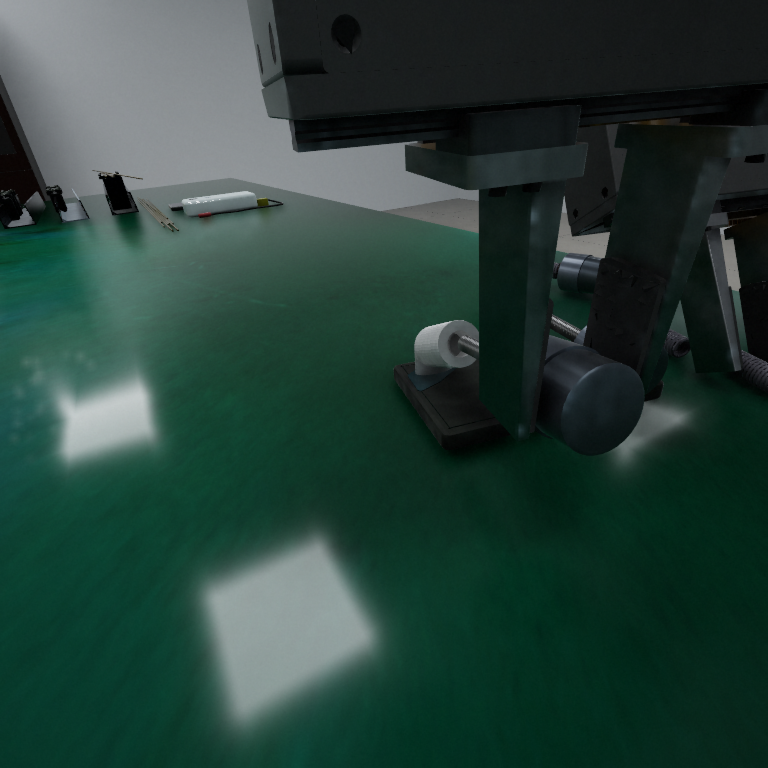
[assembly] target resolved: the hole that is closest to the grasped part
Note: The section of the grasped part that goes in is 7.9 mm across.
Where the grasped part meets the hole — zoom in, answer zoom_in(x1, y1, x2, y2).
zoom_in(420, 290, 520, 390)
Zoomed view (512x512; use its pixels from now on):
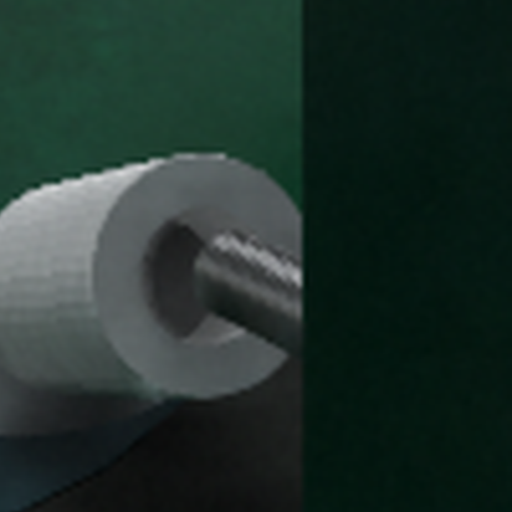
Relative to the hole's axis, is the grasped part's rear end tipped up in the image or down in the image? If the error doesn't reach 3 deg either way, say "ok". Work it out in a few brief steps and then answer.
Leading end at (231, 274)
10 mm back along its center line: (280, 297)
If it were straight, that would be at (277, 269)
The difference has a component of 28.6 px down in the image
At about 11.19 px/mm, that's 28.6 / 11.19 = 2.6 mm
Its rear end leans asin(2.6 / 10) = 15° that way, so its leading end points up in the image
Final answer: Down
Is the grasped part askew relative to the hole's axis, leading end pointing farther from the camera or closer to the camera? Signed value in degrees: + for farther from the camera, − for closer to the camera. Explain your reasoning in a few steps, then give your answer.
Leading end at (231, 274)
10 mm back along its center line: (280, 297)
If it were straight, that would be at (277, 269)
The difference has a component of 2.5 px farther from the camera
At about 10.32 px/mm, that's 2.5 / 10.32 = 0.2 mm
Its rear end leans asin(0.2 / 10) = 1° that way, so its leading end points closer to the camera
Final answer: -1
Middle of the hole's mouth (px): (205, 276)
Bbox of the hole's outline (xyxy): [140, 207, 269, 345]
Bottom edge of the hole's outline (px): (211, 346)
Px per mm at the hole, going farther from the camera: 9.7
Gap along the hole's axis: 6.1 mm
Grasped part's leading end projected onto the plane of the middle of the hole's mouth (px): (205, 276)
